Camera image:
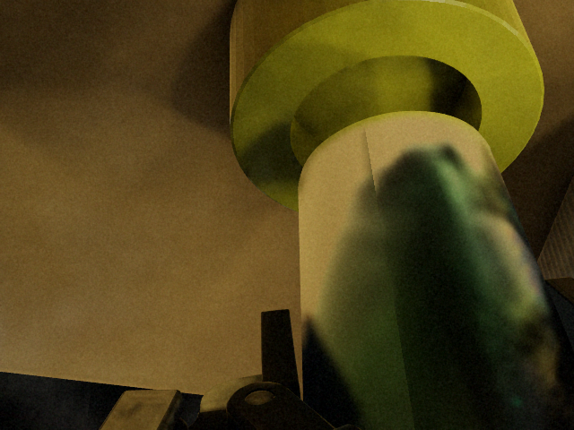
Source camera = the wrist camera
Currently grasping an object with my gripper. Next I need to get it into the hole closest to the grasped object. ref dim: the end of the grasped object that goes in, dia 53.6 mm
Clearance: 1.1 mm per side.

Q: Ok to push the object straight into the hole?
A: Not yet. Swing the object's tail end 4° to the near side, pivoting on its leading end. Shift the object 5.0 mm to the far side. Then slide it straight in.

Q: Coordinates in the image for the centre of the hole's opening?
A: [385, 131]

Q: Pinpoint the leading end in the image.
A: [391, 168]

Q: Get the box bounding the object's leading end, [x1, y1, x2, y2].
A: [303, 106, 481, 217]

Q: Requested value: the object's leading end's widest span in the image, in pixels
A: 182 px

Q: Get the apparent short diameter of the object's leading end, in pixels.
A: 107 px

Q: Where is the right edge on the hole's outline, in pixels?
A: [482, 110]

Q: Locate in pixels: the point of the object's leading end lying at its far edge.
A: [401, 215]

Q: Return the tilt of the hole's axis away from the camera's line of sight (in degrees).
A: 46°

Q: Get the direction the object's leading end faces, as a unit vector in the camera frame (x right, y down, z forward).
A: [-0.08, -0.83, 0.56]

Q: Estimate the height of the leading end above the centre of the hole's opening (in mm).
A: 18.8 mm

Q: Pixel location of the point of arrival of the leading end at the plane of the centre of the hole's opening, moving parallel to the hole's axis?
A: [382, 119]
